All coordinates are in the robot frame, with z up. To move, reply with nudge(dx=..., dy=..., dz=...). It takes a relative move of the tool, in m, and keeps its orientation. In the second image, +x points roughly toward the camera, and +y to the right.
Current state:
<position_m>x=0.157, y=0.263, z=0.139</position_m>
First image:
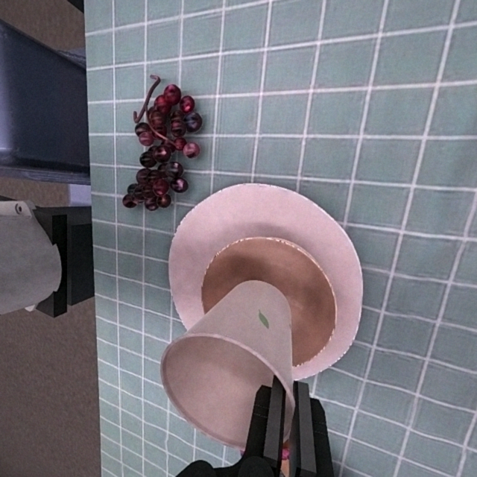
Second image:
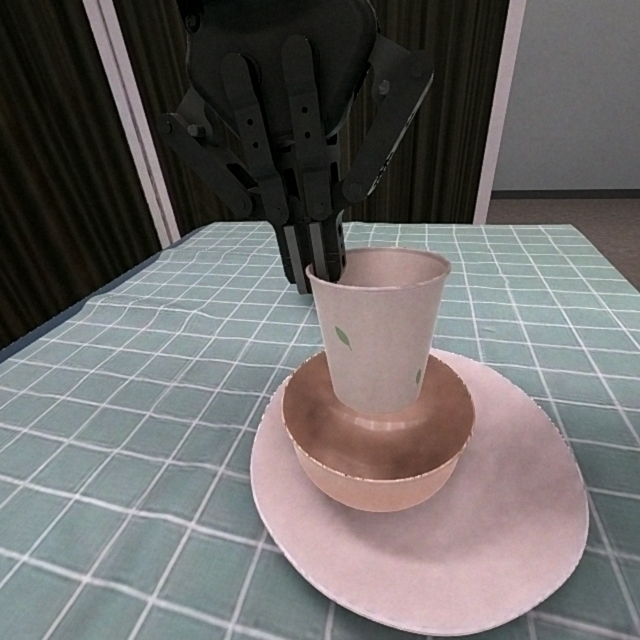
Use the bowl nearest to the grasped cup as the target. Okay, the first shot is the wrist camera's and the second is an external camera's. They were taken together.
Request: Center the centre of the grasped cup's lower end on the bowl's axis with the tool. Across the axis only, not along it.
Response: nudge(dx=-0.001, dy=-0.001, dz=0.000)
